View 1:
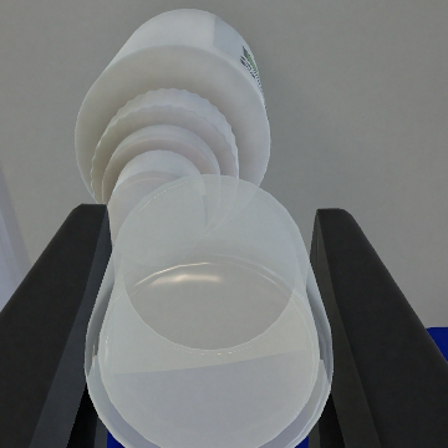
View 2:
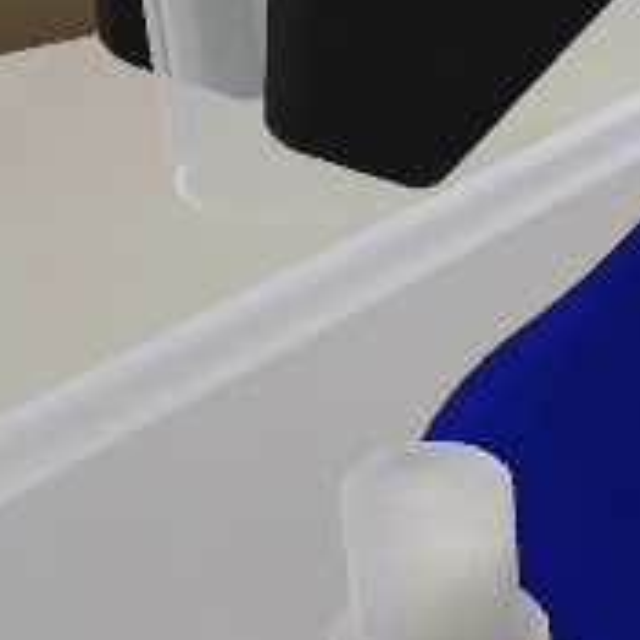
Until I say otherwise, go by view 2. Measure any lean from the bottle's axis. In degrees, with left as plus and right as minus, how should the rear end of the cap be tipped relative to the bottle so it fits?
-2°
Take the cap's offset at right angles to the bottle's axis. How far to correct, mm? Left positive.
-6.2 mm
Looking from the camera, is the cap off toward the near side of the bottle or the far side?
Far side
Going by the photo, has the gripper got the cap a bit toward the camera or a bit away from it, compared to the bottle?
A bit away from the camera, 5.3 mm.
